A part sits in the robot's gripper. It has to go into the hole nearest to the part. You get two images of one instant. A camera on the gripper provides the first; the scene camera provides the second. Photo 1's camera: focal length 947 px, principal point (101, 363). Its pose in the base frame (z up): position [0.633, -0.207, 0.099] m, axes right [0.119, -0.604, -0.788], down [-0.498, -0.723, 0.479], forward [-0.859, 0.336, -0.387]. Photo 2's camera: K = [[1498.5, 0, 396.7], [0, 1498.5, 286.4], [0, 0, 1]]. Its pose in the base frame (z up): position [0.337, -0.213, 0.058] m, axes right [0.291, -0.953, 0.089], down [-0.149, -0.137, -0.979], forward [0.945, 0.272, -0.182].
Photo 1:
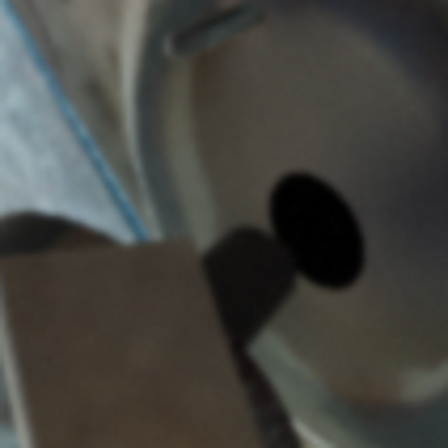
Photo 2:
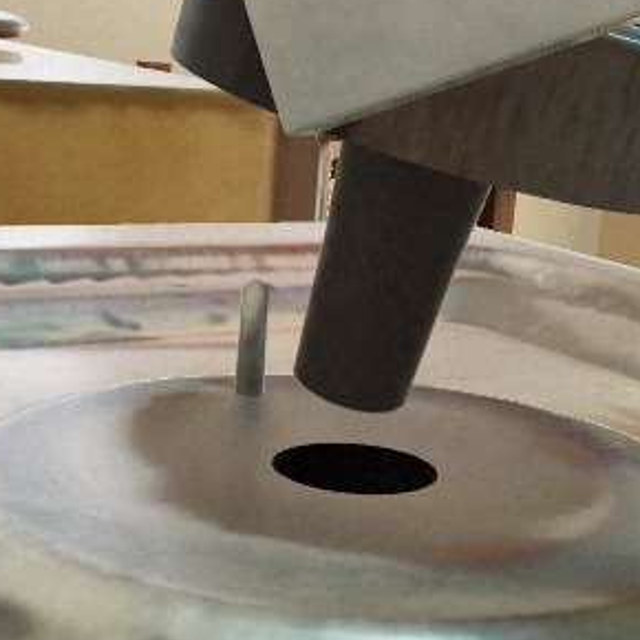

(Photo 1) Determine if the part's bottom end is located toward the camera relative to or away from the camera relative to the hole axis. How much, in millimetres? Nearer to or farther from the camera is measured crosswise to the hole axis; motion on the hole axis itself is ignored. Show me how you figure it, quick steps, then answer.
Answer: Photo 1: leading end at (262, 260), hole at (315, 232)
Photo 2: leading end at (347, 391), hole at (355, 467)
Let g be the gap along the axis, d the offset away from photo 1's camera, and s the offset downward in photo 1
s ≈ -0.5 mm
In photo 1 it looks 9.5 mm out along the axis: 0.79 g + 0.61 d = 9.5
In photo 2 it looks 9.4 mm out along the axis: 0.95 g - 0.23 d - 0.19 s = 9.4
Solving: g = 10.3 mm, d = 2.2 mm
Answer: 2.2 mm away
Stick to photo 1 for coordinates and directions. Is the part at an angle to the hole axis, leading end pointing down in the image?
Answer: no
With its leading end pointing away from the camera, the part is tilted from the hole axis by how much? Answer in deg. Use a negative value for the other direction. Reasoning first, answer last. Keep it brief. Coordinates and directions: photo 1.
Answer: Leading end at (262, 260)
10 mm back along its center line: (226, 296)
If it were straight, that would be at (216, 288)
The difference has a component of 2.5 px toward the camera
At about 3.28 px/mm, that's 2.5 / 3.28 = 0.8 mm
Its back end leans asin(0.8 / 10) = 5° that way, so its leading end points away from the camera
Answer: 5
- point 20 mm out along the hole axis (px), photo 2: (368, 314)
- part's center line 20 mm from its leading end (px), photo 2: (393, 241)
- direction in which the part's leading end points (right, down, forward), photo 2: [-0.29, 0.93, 0.24]
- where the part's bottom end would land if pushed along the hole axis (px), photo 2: (340, 469)
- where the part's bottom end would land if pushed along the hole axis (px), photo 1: (306, 234)
